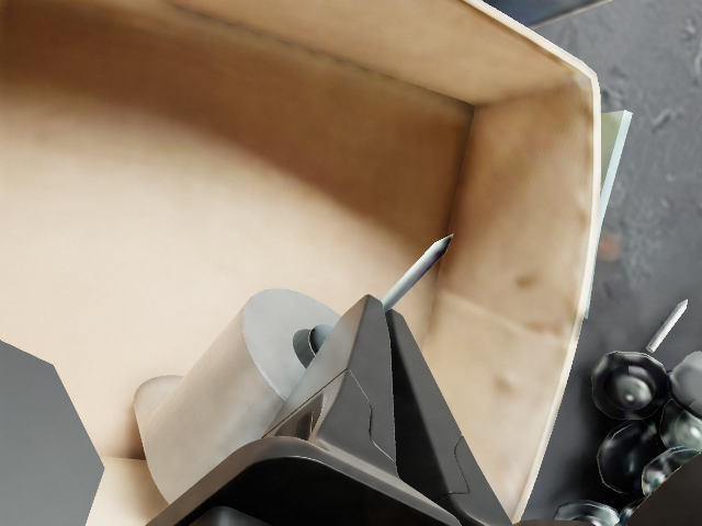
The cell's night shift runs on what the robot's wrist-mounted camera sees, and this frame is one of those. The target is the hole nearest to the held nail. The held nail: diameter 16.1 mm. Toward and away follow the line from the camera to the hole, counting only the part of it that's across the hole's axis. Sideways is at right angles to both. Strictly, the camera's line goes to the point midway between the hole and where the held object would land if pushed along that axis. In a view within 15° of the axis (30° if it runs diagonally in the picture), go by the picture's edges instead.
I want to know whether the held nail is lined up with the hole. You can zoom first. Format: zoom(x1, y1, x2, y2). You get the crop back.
zoom(250, 180, 530, 460)
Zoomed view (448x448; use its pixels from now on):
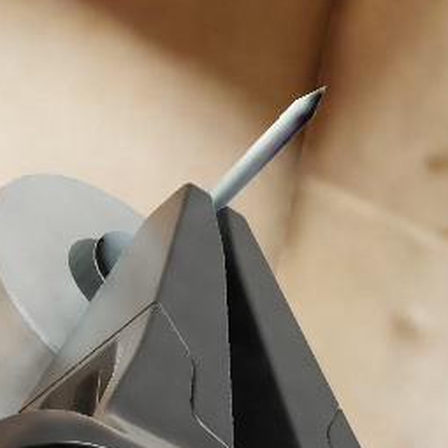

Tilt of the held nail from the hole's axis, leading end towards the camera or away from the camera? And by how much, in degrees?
Towards, 1°

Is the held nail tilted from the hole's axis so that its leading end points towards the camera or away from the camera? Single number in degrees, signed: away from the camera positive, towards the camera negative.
-1

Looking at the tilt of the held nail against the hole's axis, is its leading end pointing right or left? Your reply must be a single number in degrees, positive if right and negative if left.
0

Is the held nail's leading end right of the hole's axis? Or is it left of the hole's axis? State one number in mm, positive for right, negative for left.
2

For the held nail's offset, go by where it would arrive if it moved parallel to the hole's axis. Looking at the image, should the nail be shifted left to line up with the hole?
Yes
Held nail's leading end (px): (135, 280)
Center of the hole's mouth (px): (116, 283)
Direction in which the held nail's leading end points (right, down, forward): [-0.61, 0.68, 0.40]
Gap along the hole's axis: 3 mm
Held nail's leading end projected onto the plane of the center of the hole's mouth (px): (124, 292)
